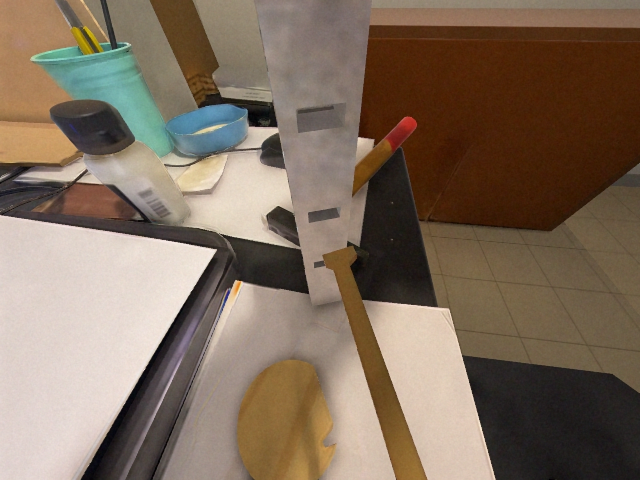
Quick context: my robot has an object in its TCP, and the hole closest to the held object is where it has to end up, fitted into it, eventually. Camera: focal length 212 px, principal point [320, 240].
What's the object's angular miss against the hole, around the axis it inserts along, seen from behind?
9 degrees counterclockwise
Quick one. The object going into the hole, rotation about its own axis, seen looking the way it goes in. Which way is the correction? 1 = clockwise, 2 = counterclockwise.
1
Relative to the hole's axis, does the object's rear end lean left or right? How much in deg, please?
right, 1°
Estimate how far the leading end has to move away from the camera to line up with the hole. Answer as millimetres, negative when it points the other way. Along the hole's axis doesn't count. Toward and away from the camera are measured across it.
+4.4
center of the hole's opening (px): [324, 214]
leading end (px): [337, 252]
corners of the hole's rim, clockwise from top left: [307, 212], [340, 206], [340, 217], [308, 223]
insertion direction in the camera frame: [-0.21, -0.77, 0.61]
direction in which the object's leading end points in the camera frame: [-0.22, -0.77, 0.60]
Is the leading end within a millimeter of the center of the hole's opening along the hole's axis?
no
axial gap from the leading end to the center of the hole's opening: 21.3 mm
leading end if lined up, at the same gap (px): [338, 259]
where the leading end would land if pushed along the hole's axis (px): [323, 206]
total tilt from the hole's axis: 1°
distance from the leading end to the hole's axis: 4.4 mm
